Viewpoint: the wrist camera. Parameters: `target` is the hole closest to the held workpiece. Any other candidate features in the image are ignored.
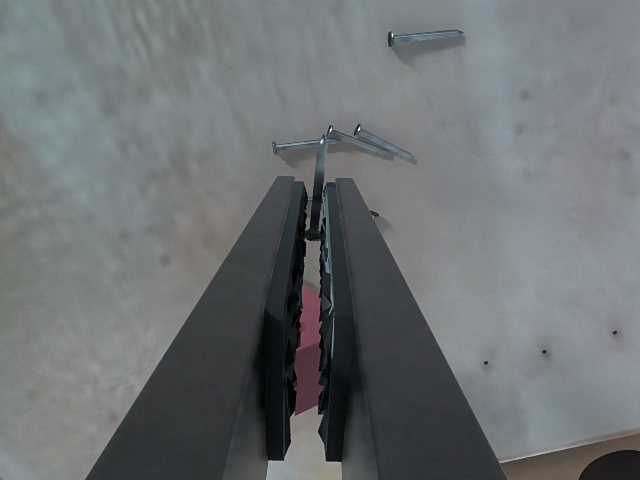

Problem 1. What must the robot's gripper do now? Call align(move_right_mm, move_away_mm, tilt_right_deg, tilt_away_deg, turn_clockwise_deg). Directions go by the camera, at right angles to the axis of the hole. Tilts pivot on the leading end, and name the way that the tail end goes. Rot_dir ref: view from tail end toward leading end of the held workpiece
align(-4.8, 10.2, -6, 11, 0)

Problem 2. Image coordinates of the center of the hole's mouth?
(297, 327)

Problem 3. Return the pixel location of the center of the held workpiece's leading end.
(313, 236)

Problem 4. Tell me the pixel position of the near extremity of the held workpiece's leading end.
(313, 241)

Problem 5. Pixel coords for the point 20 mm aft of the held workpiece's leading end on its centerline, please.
(321, 153)

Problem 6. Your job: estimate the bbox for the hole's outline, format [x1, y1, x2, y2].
[287, 321, 307, 332]

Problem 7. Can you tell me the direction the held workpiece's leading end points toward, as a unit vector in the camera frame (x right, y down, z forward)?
[-0.10, 0.85, 0.53]

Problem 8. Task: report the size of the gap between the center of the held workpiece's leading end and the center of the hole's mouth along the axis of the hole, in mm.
31 mm

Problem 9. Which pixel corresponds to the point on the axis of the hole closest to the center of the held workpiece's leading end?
(292, 223)

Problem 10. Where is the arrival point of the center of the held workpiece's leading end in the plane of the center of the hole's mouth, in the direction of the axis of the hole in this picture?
(315, 348)
